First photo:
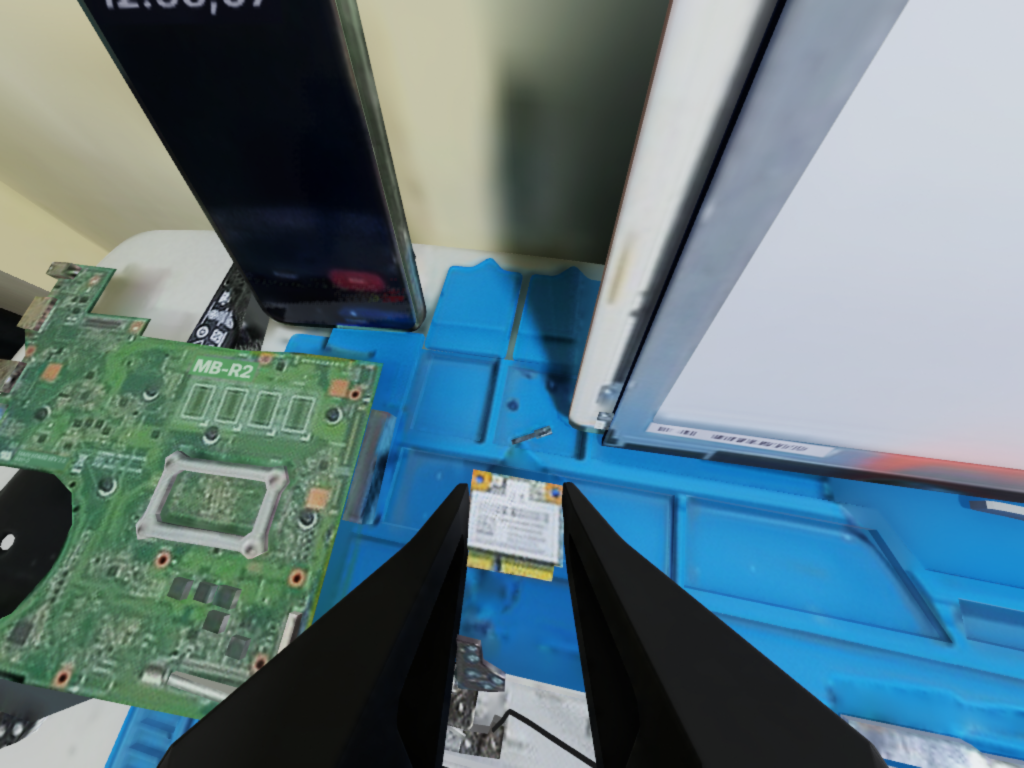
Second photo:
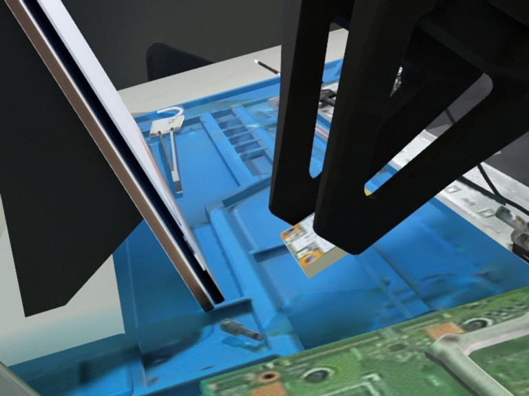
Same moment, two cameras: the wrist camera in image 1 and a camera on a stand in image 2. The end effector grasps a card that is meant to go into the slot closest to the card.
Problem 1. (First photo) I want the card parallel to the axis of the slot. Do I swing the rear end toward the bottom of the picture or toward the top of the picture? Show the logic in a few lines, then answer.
Leading end at [513, 523]
10 mm back along its center line: [513, 515]
If it were straight, that would be at [511, 524]
The difference has a component of 8.6 px toward the top of the picture
At about 3.63 px/mm, that's 8.6 / 3.63 = 2.4 mm
Its rear end leans asin(2.4 / 10) = 14° that way, so its leading end points toward the bottom of the picture
Answer: Down

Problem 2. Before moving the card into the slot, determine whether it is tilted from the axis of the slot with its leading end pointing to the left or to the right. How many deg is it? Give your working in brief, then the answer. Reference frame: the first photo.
Leading end at [513, 523]
10 mm back along its center line: [513, 515]
If it were straight, that would be at [511, 524]
The difference has a component of 1.9 px to the right
At about 3.36 px/mm, that's 1.9 / 3.36 = 0.6 mm
Its rear end leans asin(0.6 / 10) = 3° that way, so its leading end points to the left
Answer: Left, 3 deg

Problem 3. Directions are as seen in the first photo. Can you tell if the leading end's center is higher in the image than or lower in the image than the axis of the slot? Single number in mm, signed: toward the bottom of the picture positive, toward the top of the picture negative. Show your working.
Leading end at [513, 523], slot at [524, 509]
Gap along the axis ≈ 20.0 mm
Pushed straight in, it lands at [517, 520]
Its miss has a component of 11.3 px toward the bottom of the picture
Scale that way ≈ 2.82 px/mm
Offset = 11.3 / 2.82 = 4.0 mm
Answer: 4.0
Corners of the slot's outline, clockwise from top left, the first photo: [401, 446], [674, 494], [672, 585], [379, 523]
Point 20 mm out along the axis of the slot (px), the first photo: [521, 509]
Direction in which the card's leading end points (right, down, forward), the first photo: [0.02, 0.55, 0.83]
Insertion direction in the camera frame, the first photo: [0.08, 0.34, 0.94]
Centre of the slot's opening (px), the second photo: [337, 301]
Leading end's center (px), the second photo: [338, 234]
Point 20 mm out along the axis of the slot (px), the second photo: [321, 236]
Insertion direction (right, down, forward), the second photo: [0.23, 0.92, 0.31]
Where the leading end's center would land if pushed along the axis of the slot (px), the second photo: [353, 298]

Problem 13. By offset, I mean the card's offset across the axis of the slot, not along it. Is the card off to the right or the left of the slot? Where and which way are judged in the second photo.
It's off to the right.

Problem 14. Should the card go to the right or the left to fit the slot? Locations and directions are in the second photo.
It should go to the left.
